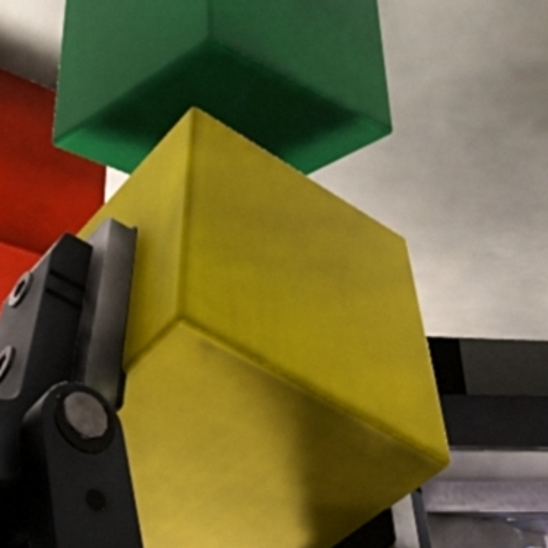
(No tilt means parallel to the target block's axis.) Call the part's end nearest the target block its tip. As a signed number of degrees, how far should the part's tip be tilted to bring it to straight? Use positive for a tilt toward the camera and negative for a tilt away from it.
+24°

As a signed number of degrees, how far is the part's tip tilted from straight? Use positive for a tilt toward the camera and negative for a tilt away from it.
-24°

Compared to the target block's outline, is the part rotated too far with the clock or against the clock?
against

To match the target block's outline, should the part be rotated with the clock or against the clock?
with

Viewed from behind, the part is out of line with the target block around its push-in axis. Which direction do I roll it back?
Clockwise
